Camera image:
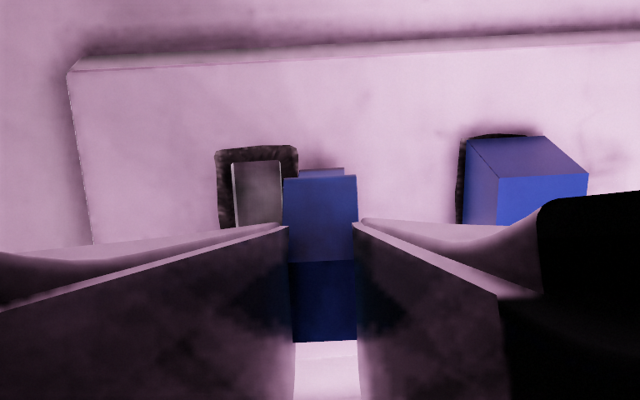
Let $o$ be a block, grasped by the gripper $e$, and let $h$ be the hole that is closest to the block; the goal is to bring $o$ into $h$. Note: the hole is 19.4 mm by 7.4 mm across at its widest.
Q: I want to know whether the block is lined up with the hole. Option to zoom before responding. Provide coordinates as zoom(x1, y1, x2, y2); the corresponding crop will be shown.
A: zoom(120, 40, 480, 400)
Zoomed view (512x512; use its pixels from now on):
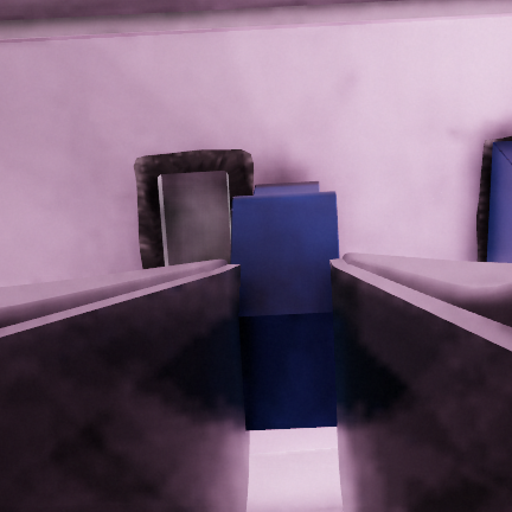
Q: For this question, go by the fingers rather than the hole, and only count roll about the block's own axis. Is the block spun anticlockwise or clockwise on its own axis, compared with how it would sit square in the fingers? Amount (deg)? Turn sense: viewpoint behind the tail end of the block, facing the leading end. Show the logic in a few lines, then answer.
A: Across its leading end, its midline runs from [261, 272] to [323, 268]
Square in the fingers, that would run from [261, 271] to [323, 269]
So it's rolled about 1° anticlockwise
Final answer: anticlockwise, 1°
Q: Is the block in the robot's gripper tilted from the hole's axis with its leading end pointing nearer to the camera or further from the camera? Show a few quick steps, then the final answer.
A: If it were straight, the block would be seen about 26° from end-on
It's seen about 18° from end-on
Its tail end leans 26 - 18 = 8° nearer to the camera, so its leading end points further from the camera
Final answer: further
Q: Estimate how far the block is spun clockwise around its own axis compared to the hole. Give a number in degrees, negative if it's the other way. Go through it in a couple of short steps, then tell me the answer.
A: Across its leading end, its midline runs from [261, 272] to [323, 268]
Matched to the hole, that would run from [261, 271] to [323, 269]
So it's rolled about 1° anticlockwise
Final answer: -1
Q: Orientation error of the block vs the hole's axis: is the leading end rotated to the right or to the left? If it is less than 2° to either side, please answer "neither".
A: right
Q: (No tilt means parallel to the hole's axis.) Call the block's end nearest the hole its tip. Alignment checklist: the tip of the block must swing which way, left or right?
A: left
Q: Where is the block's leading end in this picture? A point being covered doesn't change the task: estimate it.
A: [292, 270]
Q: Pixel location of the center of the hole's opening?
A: [198, 258]
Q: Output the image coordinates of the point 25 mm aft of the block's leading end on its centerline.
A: [289, 365]
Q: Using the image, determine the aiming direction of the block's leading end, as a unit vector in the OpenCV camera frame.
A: [0.02, -0.26, 0.96]
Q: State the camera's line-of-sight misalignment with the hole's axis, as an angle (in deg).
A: 24°
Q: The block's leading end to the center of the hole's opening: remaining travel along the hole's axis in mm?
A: 4.2 mm
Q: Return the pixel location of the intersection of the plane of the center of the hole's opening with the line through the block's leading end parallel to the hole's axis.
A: [288, 253]
